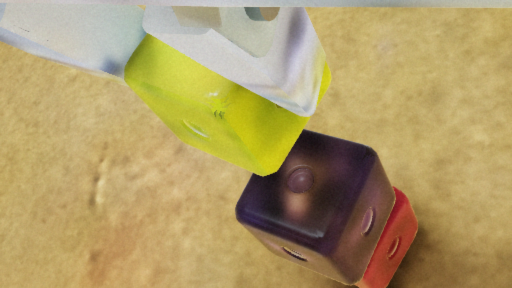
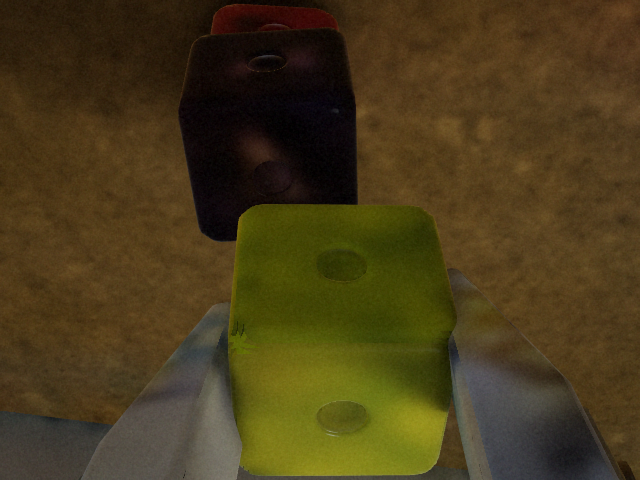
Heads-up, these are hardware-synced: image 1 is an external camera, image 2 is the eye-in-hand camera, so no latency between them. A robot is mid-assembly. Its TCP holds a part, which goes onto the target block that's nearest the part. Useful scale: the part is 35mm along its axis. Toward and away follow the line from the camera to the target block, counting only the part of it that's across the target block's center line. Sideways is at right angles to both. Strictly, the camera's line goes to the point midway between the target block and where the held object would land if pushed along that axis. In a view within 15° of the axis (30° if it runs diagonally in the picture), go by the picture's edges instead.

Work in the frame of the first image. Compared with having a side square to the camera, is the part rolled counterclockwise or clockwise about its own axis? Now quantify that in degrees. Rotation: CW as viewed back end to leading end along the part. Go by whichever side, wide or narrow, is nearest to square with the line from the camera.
Counterclockwise, 29°
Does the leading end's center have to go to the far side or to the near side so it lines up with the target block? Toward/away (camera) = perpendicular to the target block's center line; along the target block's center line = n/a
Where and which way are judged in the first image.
Near side
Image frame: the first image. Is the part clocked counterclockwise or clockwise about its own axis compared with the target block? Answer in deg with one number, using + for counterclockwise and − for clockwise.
-4
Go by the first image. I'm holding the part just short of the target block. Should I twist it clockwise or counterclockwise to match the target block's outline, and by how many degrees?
Counterclockwise, 4 degrees.
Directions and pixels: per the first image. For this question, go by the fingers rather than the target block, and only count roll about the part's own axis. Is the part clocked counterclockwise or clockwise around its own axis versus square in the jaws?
Clockwise
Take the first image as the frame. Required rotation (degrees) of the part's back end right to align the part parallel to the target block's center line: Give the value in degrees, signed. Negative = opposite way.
-1
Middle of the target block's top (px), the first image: (300, 180)
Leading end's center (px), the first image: (256, 112)
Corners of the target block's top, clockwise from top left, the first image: (278, 120), (374, 145), (326, 250), (229, 212)
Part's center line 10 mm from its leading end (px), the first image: (243, 92)
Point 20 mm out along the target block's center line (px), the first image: (276, 147)
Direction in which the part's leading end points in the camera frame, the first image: [0.37, 0.50, 0.78]
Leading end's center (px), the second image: (333, 270)
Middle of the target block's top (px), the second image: (273, 178)
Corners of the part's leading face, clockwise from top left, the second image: (241, 198), (432, 200), (412, 332), (247, 332)
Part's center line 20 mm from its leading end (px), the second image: (337, 347)
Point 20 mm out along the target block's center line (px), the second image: (272, 239)
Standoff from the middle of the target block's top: 20.3 mm
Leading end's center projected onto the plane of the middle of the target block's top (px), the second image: (328, 208)
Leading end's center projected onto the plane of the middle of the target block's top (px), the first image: (281, 147)
